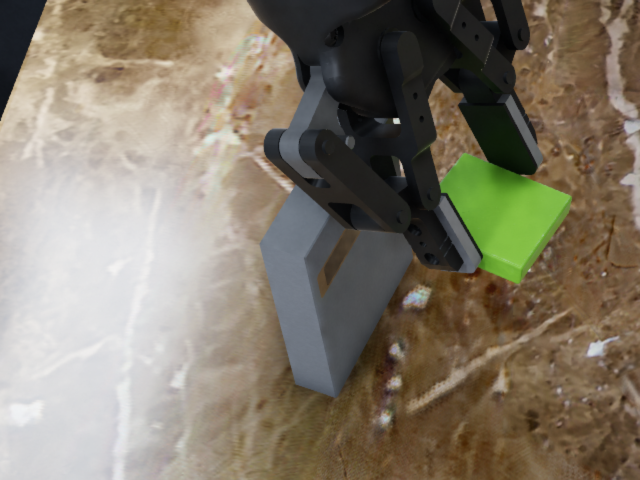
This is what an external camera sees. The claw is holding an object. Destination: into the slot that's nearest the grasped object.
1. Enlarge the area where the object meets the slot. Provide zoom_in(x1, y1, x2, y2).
zoom_in(270, 0, 590, 320)
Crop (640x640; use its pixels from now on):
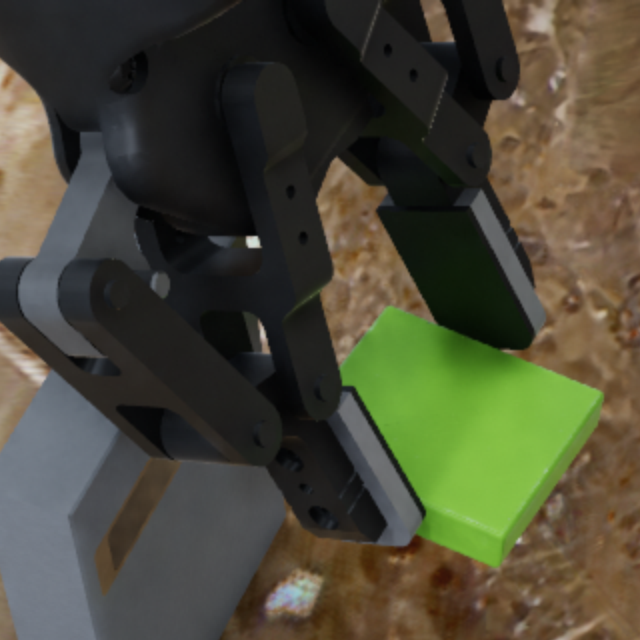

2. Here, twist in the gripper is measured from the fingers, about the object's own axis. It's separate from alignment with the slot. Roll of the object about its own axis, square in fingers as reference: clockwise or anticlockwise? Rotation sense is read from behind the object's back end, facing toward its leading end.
Clockwise

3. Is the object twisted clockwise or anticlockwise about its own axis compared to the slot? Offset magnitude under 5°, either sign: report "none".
Clockwise

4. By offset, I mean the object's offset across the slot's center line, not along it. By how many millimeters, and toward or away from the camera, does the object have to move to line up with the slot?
12.7 mm toward the camera.

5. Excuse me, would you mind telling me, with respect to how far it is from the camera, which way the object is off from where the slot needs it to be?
Too far from the camera

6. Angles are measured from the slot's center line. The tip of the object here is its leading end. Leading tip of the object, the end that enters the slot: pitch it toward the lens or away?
Away

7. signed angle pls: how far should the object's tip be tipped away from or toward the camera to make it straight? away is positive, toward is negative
+3°

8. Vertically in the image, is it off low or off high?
High

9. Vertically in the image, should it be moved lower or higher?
Lower

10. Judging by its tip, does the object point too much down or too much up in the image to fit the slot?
up

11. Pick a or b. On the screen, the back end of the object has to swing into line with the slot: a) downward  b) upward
b
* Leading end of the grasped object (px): (331,387)
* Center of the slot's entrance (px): (166,459)
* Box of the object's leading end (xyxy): [273, 301, 388, 476]
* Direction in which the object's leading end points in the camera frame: [-0.87, -0.39, 0.32]
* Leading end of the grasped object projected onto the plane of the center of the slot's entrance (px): (219,355)
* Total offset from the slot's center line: 26.4 mm
